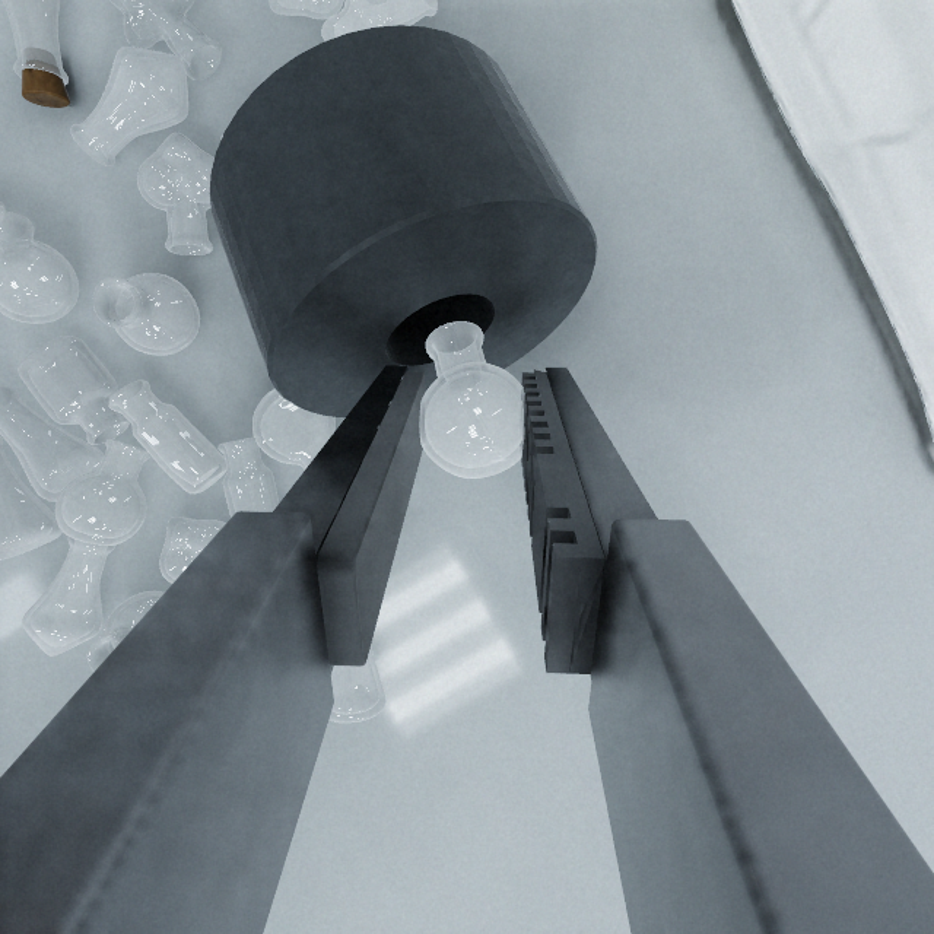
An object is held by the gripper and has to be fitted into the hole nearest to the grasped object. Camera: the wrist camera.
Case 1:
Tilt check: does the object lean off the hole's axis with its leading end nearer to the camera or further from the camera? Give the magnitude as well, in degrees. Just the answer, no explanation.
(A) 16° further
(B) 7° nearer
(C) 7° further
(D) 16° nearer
C
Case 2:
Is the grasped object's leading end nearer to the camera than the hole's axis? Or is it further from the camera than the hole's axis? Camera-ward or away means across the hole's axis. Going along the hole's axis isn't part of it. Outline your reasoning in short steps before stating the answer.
Leading end at x=453, y=337, hole at x=441, y=332
Gap along the axis ≈ 2.7 mm
Pushed straight in, it lands at x=447, y=324
Its miss has a component of 4.4 px nearer to the camera
Scale that way ≈ 2.82 px/mm
Offset = 4.4 / 2.82 = 1.6 mm
=> nearer
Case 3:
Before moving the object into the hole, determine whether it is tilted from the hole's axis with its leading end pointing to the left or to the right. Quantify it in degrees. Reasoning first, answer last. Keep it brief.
Leading end at x=453, y=337
20 mm back along its center line: x=481, y=444
If it were straight, that would be at x=501, y=442
The difference has a component of 19.2 px to the left
At about 6.38 px/mm, that's 19.2 / 6.38 = 3.0 mm
Its rear end leans asin(3.0 / 20) = 9° that way, so its leading end points to the right
=> 9° right
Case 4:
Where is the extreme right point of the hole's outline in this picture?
x=495, y=306
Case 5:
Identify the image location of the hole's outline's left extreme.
x=388, y=357
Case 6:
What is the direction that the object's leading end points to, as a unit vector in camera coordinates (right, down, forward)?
[-0.23, -0.91, 0.35]
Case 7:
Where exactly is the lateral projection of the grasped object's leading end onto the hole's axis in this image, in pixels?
x=447, y=345
